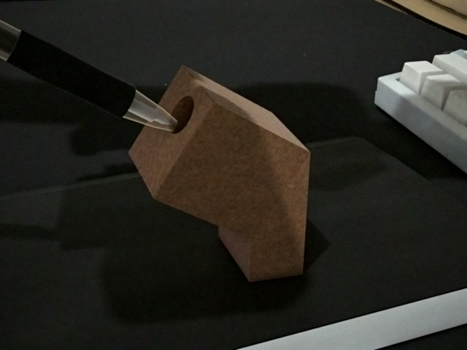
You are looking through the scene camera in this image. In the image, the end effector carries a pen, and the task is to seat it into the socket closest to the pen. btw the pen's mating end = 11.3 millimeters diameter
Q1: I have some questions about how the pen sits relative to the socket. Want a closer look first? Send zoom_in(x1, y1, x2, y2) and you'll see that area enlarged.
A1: zoom_in(60, 30, 220, 190)
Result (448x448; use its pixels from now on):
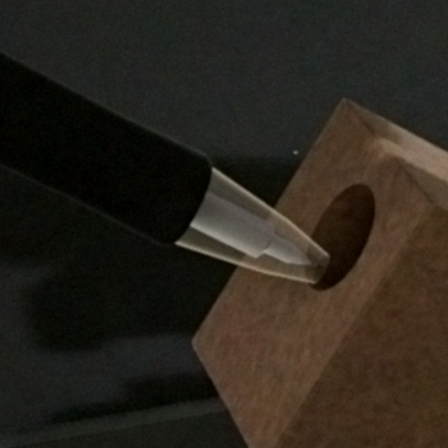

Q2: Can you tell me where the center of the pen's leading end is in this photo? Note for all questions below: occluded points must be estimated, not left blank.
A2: [321, 268]

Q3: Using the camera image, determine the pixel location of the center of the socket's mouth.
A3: [339, 237]

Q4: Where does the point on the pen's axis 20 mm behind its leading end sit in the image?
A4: [165, 191]

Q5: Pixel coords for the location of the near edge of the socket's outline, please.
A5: [364, 248]

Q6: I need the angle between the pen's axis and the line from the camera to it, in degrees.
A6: 73

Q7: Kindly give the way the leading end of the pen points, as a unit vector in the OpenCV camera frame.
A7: [0.83, 0.41, 0.38]

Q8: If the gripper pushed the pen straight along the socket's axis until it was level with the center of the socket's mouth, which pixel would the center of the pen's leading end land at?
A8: [331, 273]

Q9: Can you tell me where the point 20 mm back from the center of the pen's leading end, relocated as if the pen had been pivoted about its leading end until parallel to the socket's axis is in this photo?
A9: [173, 197]

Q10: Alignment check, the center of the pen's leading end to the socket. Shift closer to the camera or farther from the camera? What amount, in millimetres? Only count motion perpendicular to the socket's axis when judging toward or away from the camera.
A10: 2 mm farther

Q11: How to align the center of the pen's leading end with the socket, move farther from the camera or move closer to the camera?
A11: Farther

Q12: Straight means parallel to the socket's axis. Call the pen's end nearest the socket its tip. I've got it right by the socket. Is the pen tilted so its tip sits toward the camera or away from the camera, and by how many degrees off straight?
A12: Tip toward the camera, 10°

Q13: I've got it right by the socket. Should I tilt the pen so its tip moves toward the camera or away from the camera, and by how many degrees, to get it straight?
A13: Tip away from the camera, 10°

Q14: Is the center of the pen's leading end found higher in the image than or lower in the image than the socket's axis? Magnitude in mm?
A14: 4 mm lower

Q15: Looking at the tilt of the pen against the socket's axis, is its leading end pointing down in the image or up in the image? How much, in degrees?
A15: 1° down
